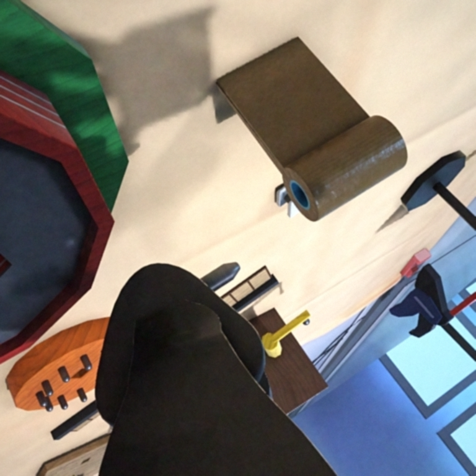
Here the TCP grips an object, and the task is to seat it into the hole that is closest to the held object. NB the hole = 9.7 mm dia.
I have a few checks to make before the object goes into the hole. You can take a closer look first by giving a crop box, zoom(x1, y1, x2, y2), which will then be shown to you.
zoom(160, 80, 410, 330)
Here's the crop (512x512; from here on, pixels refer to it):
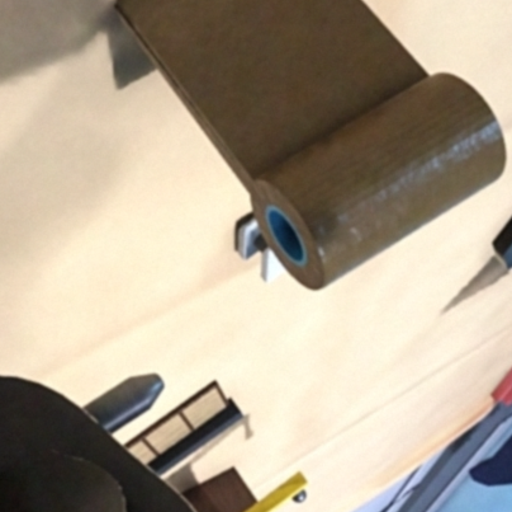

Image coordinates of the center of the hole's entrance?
(285, 235)

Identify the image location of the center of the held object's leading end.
(161, 379)

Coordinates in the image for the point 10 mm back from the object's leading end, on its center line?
(107, 414)

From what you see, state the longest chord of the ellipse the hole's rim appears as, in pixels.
58 px

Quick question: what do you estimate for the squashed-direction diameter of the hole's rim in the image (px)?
19 px

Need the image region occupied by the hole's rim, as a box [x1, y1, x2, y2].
[269, 210, 303, 261]

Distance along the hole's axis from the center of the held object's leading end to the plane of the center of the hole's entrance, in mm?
31.5 mm

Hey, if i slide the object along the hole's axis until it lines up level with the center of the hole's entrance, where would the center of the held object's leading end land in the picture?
(325, 277)

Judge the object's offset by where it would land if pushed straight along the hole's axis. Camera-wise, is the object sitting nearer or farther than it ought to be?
nearer
